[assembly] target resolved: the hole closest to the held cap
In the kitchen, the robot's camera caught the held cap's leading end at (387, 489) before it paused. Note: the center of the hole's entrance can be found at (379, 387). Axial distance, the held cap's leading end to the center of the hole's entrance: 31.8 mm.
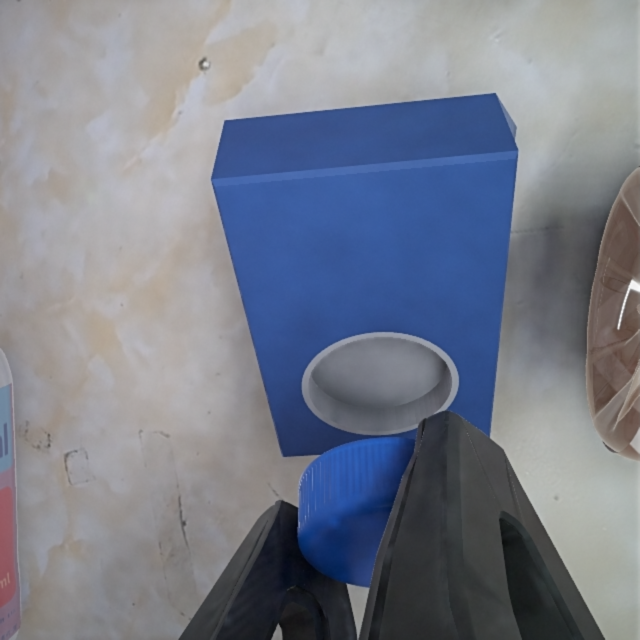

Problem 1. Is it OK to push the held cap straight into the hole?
No. Move the held cap 11.2 mm farther from the camera. Then slide it straight in.
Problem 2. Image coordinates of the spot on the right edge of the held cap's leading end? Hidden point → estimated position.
(478, 486)
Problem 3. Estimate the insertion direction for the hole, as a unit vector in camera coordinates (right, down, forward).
[0.01, -0.69, 0.72]
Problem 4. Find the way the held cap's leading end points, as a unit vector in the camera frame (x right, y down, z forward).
[0.03, -0.70, 0.71]
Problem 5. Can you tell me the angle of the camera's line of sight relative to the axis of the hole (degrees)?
49°
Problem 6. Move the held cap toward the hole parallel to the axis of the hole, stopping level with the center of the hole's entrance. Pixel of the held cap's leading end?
(377, 351)
